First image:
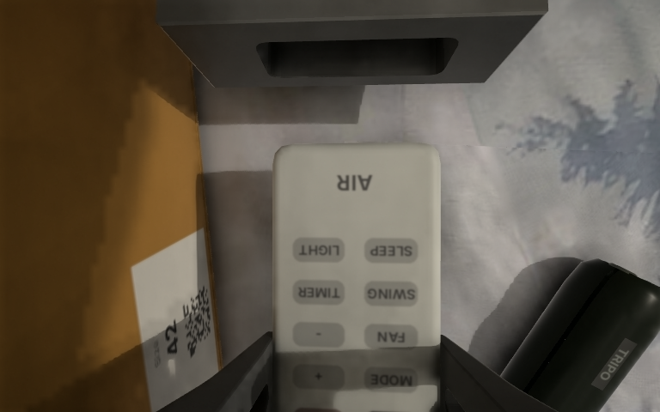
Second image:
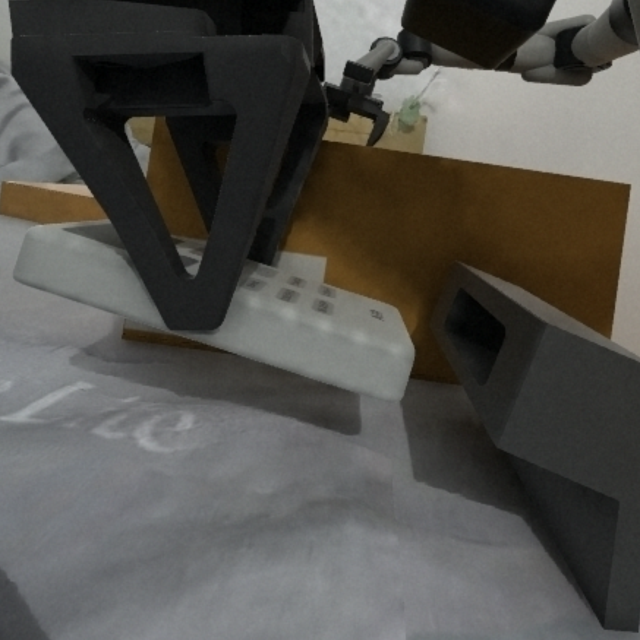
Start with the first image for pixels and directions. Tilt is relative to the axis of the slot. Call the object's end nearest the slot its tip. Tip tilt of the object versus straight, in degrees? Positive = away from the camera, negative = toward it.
-5°
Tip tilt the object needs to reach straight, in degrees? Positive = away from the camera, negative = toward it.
+5°
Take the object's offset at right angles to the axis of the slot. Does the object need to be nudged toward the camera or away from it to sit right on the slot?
Toward it
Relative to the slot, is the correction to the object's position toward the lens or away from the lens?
Toward the lens
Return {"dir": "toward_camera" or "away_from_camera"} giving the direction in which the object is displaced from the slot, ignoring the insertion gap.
{"dir": "away_from_camera"}
